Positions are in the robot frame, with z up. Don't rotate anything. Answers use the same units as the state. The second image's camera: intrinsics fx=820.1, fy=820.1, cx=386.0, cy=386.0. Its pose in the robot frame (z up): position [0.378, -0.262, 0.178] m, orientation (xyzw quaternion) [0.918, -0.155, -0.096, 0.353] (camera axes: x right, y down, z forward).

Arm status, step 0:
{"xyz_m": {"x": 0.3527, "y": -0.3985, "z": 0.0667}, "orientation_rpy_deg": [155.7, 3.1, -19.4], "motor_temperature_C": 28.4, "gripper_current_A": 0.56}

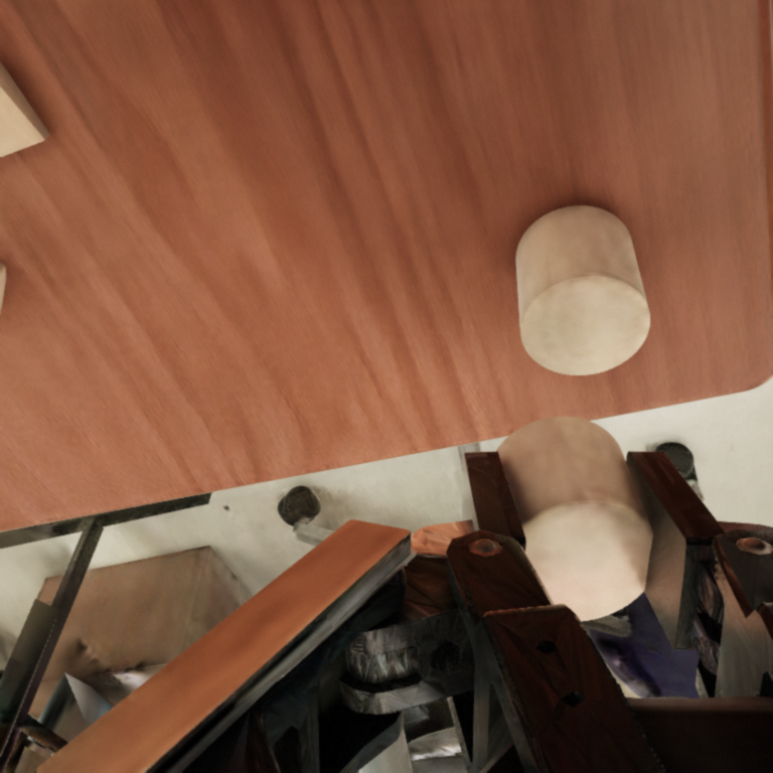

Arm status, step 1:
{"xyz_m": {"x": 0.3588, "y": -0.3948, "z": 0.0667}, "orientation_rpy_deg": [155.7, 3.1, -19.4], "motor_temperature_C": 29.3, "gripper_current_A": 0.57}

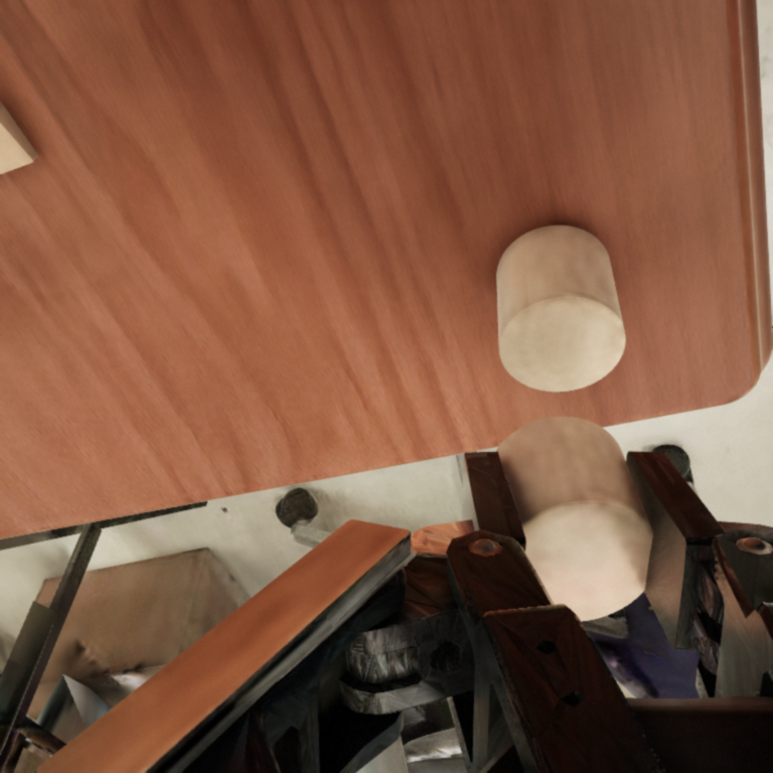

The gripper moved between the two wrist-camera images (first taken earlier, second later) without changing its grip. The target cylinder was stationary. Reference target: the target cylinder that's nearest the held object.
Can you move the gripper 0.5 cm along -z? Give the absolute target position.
{"x": 0.3588, "y": -0.3948, "z": 0.0617}
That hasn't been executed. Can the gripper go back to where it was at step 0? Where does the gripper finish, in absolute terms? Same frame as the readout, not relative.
{"x": 0.3527, "y": -0.3985, "z": 0.0667}
